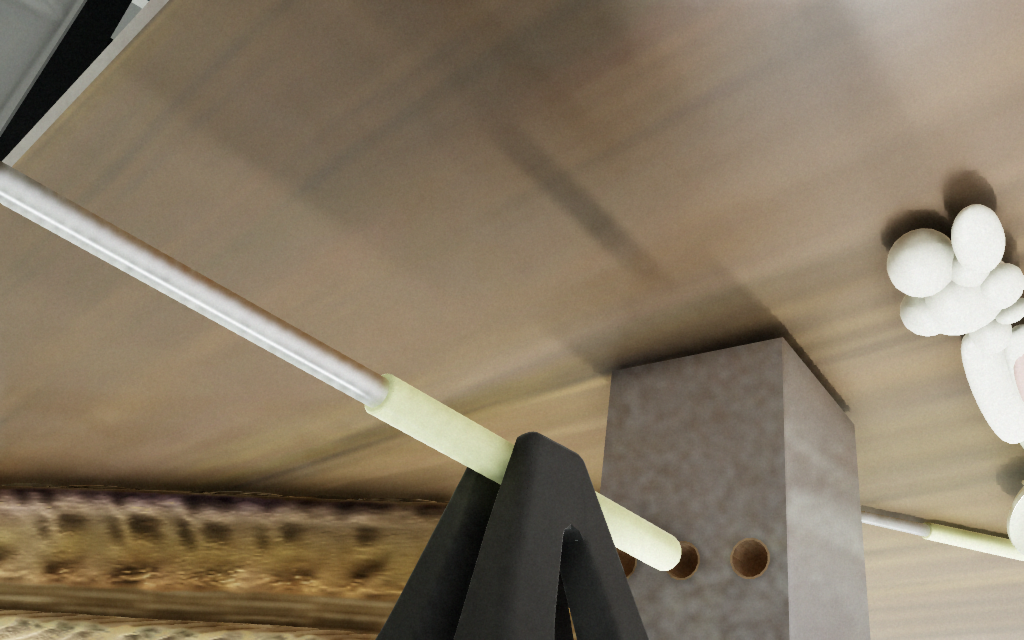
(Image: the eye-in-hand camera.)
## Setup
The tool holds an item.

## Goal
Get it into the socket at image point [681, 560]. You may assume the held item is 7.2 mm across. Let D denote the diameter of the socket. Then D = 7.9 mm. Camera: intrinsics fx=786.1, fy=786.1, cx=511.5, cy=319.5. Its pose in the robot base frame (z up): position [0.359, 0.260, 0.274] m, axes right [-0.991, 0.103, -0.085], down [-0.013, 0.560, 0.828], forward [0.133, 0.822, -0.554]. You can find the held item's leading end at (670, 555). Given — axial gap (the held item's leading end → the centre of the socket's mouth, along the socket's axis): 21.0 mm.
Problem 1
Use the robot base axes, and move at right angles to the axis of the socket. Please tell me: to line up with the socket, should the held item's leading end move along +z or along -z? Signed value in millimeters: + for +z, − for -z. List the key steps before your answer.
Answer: Move down in the image ≈ -0.4 mm, along [0.49, 0.30, 0.82]
Move farther from the camera ≈ 10.0 mm, along [0.70, 0.43, -0.57]
z: -0.4 × 0.82 + 10.0 × -0.57 = -6.0 mm
Final answer: -6.0

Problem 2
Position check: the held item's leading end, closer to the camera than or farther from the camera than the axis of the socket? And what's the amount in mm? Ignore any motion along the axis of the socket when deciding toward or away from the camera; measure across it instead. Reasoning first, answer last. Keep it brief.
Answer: Leading end at (670, 555), socket at (681, 560)
Gap along the axis ≈ 21.0 mm
Pushed straight in, it lands at (716, 584)
Its miss has a component of 41.5 px closer to the camera
Scale that way ≈ 4.14 px/mm
Offset = 41.5 / 4.14 = 10.0 mm
Final answer: 10.0 mm closer

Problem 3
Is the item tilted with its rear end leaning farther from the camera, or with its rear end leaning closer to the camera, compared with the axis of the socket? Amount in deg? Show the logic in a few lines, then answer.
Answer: If it were straight, the item would be seen about 32° from end-on
It's seen about 34° from end-on
Its rear end leans 34 - 32 = 2° farther from the camera, so its leading end points closer to the camera
Final answer: 2° farther

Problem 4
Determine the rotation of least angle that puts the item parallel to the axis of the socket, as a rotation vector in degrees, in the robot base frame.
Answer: [0, 0, -2]

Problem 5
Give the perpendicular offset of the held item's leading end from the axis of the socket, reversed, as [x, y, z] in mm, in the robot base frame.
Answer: [6.8, 4.2, -6.1]

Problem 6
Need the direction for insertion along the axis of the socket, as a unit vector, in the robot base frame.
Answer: [-0.52, 0.85, 0.00]

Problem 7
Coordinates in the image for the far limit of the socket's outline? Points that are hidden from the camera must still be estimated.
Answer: (668, 552)

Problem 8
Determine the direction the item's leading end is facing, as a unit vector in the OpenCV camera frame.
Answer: [0.63, 0.47, 0.62]

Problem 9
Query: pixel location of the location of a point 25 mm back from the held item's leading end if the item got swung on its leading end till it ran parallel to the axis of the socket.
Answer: (604, 514)

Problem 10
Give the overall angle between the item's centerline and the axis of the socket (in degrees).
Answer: 2
